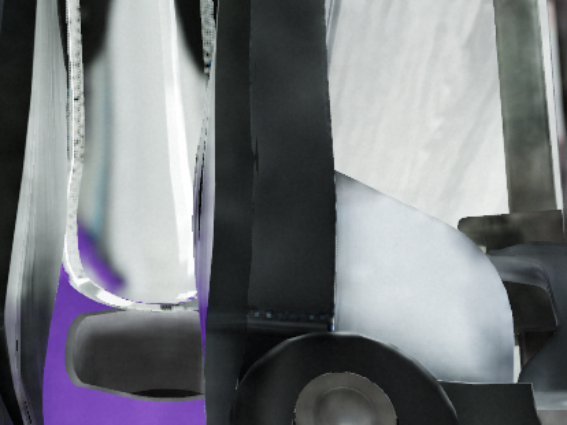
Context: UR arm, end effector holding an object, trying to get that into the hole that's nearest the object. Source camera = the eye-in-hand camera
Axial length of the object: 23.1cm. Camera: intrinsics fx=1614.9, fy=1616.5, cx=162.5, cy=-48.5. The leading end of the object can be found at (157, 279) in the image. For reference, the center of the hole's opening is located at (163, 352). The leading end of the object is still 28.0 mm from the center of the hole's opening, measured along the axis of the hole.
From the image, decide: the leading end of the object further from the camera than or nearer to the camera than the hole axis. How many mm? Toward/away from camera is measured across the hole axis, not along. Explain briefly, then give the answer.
Leading end at (157, 279), hole at (163, 352)
Gap along the axis ≈ 28.0 mm
Pushed straight in, it lands at (164, 352)
Its miss has a component of 0.7 px nearer to the camera
Scale that way ≈ 8.18 px/mm
Offset = 0.7 / 8.18 = 0.1 mm
Answer: nearer, 0.1 mm
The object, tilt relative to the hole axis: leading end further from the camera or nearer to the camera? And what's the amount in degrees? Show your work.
Leading end at (157, 279)
50 mm back along its center line: (147, 64)
If it were straight, that would be at (139, 79)
The difference has a component of 14.4 px further from the camera
At about 11.39 px/mm, that's 14.4 / 11.39 = 1.3 mm
Its tail end leans asin(1.3 / 50) = 1° that way, so its leading end points nearer to the camera
Answer: nearer, 1°
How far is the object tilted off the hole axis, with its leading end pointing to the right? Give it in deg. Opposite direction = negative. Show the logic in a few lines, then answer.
Leading end at (157, 279)
50 mm back along its center line: (147, 64)
If it were straight, that would be at (139, 79)
The difference has a component of 8.6 px to the right
At about 12.57 px/mm, that's 8.6 / 12.57 = 0.7 mm
Its tail end leans asin(0.7 / 50) = 1° that way, so its leading end points to the left
Answer: -1
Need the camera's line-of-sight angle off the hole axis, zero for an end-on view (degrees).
16°
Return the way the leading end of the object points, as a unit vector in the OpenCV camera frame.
[0.01, 0.52, 0.86]
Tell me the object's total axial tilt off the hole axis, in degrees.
2°
